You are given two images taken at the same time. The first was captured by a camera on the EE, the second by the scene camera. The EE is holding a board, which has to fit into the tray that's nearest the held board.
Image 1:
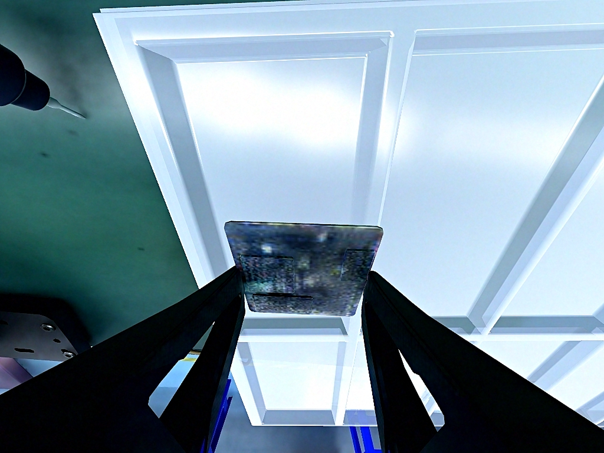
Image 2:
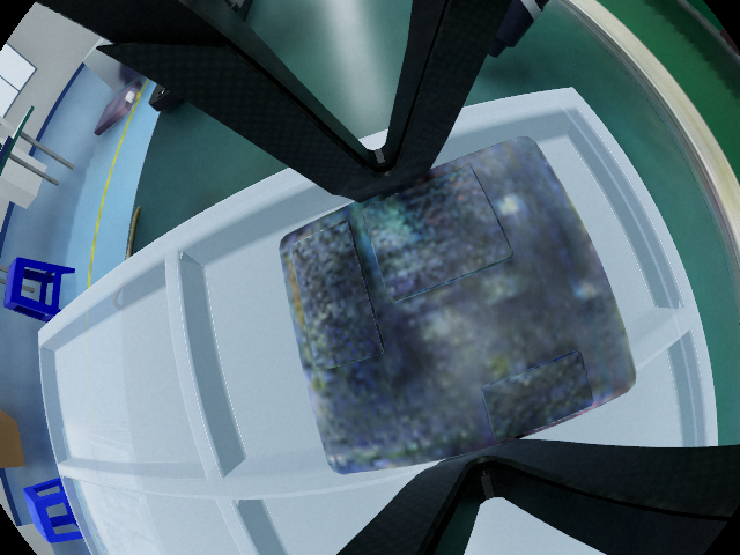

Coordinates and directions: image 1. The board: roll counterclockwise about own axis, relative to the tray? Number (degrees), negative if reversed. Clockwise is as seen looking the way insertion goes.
-2
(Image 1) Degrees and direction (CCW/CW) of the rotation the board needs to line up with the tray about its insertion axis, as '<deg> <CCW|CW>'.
2 CCW
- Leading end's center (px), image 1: (302, 277)
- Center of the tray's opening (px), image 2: (429, 277)
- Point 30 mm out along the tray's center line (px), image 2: (432, 238)
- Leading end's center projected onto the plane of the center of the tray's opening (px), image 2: (437, 318)
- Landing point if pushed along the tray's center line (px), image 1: (302, 246)
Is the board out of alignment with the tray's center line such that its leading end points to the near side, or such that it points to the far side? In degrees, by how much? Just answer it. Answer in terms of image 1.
Near side, 10 degrees
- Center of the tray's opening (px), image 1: (281, 243)
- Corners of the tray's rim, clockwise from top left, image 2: (176, 250), (576, 106), (685, 307), (222, 479)
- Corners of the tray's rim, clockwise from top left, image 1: (136, 43), (392, 34), (348, 336), (232, 336)
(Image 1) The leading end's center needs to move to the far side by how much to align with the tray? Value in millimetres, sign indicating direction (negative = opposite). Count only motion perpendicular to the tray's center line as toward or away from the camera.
-0.6
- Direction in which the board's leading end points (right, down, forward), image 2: [0.35, 0.21, 0.91]
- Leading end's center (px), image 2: (443, 306)
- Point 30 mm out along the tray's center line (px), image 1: (275, 284)
